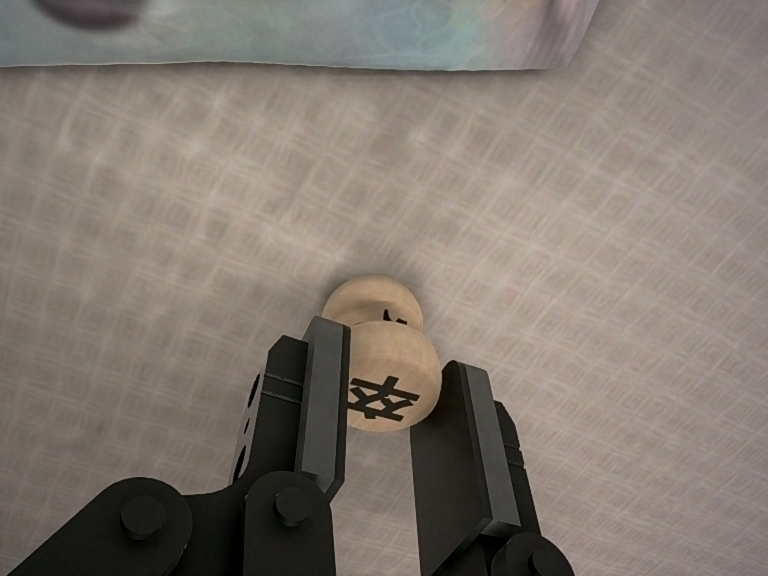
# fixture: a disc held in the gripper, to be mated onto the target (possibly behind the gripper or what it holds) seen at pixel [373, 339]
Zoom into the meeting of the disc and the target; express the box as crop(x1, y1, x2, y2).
crop(220, 200, 470, 450)
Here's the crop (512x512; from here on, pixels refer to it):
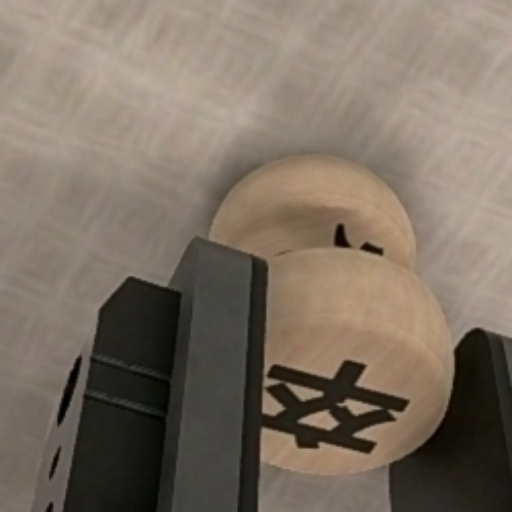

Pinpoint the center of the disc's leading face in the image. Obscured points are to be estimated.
(329, 323)

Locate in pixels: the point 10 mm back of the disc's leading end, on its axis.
(328, 399)

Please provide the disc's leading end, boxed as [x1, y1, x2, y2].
[214, 239, 444, 398]

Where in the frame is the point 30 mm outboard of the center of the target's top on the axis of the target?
(337, 472)

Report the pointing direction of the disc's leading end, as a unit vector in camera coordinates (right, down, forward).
[0.00, -0.66, 0.75]

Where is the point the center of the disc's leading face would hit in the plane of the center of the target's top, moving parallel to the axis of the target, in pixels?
(317, 234)

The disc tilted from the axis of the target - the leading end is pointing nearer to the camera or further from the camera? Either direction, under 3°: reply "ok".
Nearer

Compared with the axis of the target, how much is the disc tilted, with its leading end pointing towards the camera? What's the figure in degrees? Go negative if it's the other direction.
8

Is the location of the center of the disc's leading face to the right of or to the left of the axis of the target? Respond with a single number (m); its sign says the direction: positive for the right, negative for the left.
0.0010

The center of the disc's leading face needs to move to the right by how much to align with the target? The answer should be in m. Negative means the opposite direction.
-0.0010

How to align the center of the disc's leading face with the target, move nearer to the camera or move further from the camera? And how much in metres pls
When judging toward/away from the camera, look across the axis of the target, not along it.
0.0069 m further
